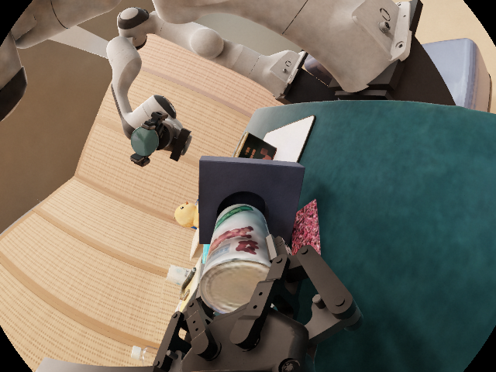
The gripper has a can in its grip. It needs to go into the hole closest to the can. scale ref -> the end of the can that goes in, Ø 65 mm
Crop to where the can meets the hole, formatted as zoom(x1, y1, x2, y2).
zoom(160, 140, 330, 310)
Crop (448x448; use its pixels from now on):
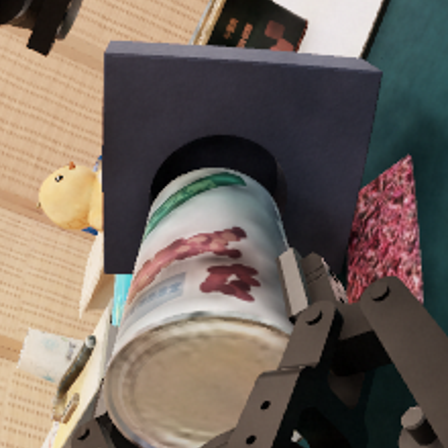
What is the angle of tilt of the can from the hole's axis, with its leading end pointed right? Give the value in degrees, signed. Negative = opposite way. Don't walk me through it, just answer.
5
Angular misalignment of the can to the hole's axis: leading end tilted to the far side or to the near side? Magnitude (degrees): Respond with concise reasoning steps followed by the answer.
Leading end at x=214, y=231
50 mm back along its center line: x=214, y=286
If it were straight, that would be at x=228, y=295
The difference has a component of 10.8 px to the near side
At about 1.93 px/mm, that's 10.8 / 1.93 = 5.6 mm
Its rear end leans asin(5.6 / 50) = 6° that way, so its leading end points to the far side
Final answer: Far side, 6 deg
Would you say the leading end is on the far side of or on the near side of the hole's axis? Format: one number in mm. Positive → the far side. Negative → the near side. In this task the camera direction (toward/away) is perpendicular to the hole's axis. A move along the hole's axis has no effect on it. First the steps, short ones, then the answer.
Leading end at x=214, y=231, hole at x=219, y=200
Gap along the axis ≈ 12.9 mm
Pushed straight in, it lands at x=211, y=217
Its miss has a component of 15.3 px to the far side
Scale that way ≈ 1.73 px/mm
Offset = 15.3 / 1.73 = 8.8 mm
Final answer: 8.8
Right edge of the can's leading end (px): x=280, y=218
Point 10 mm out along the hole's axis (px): x=221, y=210
